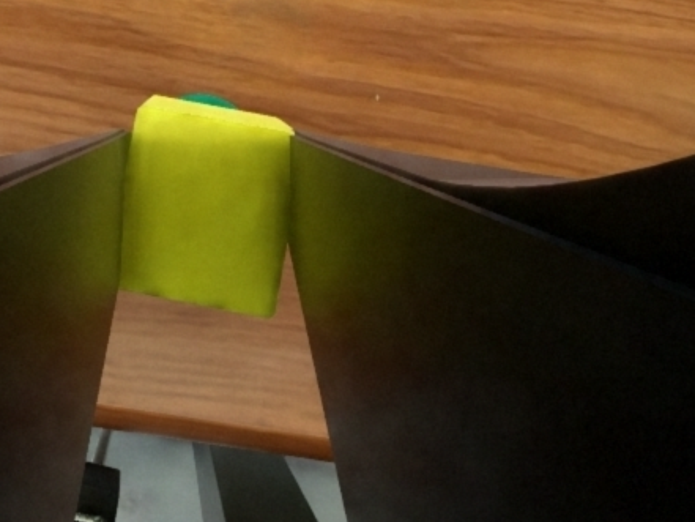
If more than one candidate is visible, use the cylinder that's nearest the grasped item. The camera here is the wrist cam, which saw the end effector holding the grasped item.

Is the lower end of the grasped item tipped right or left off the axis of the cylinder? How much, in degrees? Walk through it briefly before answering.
Lower end at (203, 174)
20 mm back along its center line: (202, 198)
If it were straight, that would be at (208, 164)
The difference has a component of 5.6 px left
At about 5.5 px/mm, that's 5.6 / 5.5 = 1.0 mm
Its back end leans asin(1.0 / 20) = 3° that way, so its lower end points right
So: 3° right
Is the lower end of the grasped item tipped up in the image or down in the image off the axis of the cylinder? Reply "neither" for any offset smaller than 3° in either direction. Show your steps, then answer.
Lower end at (203, 174)
20 mm back along its center line: (202, 198)
If it were straight, that would be at (208, 164)
The difference has a component of 33.7 px down in the image
At about 5.77 px/mm, that's 33.7 / 5.77 = 5.8 mm
Its back end leans asin(5.8 / 20) = 17° that way, so its lower end points up in the image
So: up
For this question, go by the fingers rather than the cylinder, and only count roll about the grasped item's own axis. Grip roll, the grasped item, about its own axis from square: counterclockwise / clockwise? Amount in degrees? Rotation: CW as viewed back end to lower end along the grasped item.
11° clockwise
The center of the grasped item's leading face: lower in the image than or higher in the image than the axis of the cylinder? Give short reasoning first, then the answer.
Lower end at (203, 174), cylinder at (199, 156)
Gap along the axis ≈ 6.0 mm
Pushed straight on, it lands at (201, 177)
Its miss has a component of 20.9 px down in the image
Scale that way ≈ 4.55 px/mm
Offset = 20.9 / 4.55 = 4.6 mm
So: lower
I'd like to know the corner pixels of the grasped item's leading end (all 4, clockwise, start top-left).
(151, 92), (280, 117), (255, 259), (123, 233)
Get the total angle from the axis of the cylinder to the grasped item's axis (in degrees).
17
